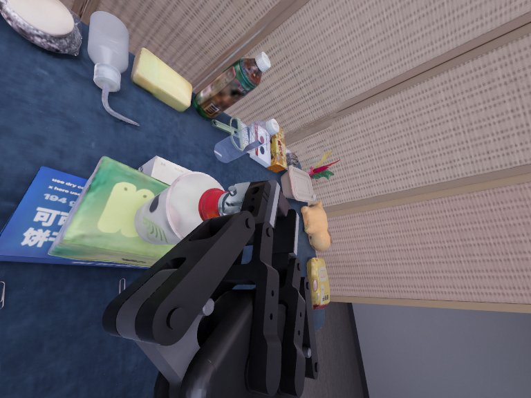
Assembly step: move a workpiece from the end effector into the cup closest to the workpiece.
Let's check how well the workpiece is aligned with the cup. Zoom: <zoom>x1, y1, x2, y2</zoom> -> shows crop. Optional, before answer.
<zoom>130, 140, 300, 310</zoom>
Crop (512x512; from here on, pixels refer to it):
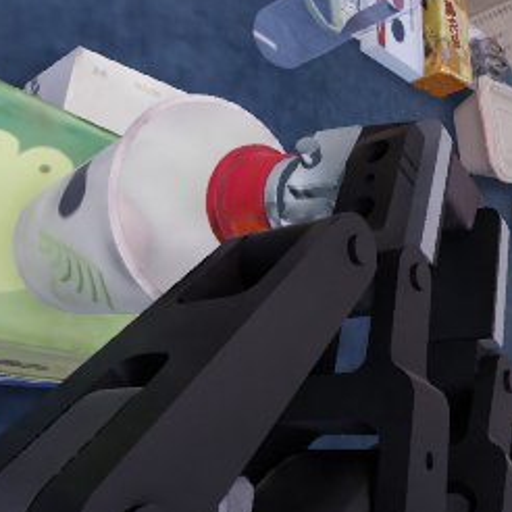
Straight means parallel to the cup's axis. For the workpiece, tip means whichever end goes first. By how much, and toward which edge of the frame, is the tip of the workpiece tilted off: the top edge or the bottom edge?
9° toward the top edge
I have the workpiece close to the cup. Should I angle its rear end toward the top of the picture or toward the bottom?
Top
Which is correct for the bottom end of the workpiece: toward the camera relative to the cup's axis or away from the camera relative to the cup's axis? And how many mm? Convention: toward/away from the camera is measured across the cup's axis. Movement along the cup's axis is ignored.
Away, 5.1 mm
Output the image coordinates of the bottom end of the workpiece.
x=250, y=202
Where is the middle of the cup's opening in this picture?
x=222, y=205
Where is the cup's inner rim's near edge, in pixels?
x=124, y=236
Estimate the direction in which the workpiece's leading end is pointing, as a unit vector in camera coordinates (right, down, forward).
[-0.83, 0.07, 0.56]
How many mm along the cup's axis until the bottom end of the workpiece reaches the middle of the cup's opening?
7.4 mm
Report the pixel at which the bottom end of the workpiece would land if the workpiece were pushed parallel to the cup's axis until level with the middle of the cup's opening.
x=236, y=207
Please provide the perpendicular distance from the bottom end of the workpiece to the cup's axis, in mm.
5.4 mm
